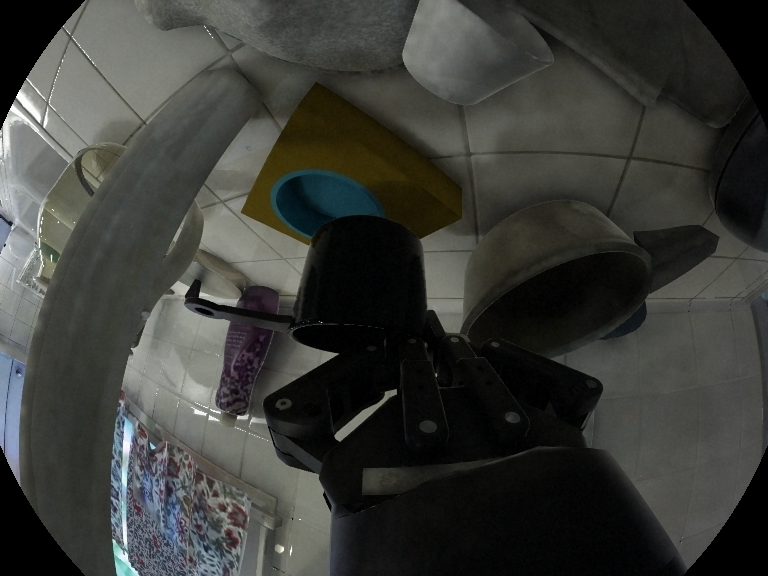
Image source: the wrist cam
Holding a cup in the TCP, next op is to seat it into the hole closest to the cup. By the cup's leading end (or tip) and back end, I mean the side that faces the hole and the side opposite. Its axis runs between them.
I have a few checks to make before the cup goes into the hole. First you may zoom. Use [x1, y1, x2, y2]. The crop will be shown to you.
[240, 50, 620, 430]
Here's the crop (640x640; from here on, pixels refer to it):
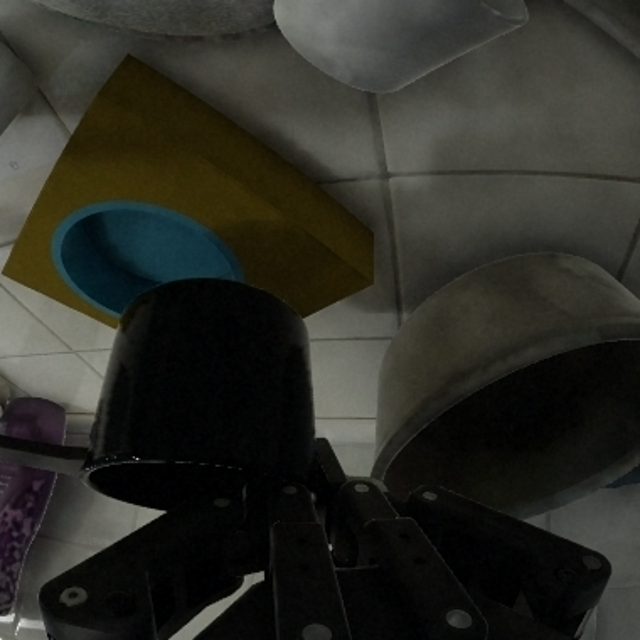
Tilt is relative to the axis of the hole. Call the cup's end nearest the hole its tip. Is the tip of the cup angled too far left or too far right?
Too far left
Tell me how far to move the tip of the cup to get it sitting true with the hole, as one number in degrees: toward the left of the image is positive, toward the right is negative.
-5°
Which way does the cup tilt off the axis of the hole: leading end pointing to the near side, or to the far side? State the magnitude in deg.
2° to the far side
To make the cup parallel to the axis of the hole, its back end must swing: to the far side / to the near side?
far side
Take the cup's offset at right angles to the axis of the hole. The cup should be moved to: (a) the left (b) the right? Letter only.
a
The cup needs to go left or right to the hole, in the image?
Left
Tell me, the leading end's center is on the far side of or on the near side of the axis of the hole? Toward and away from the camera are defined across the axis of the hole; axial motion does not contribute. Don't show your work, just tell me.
near side
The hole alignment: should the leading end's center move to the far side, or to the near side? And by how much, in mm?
11.3 mm to the far side
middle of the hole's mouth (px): (145, 275)
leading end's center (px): (214, 332)
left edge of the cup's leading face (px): (123, 315)
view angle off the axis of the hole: 54°
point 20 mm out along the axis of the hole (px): (132, 314)
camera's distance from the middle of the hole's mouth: 20.3 cm
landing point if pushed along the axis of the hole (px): (226, 279)
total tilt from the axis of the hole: 5°
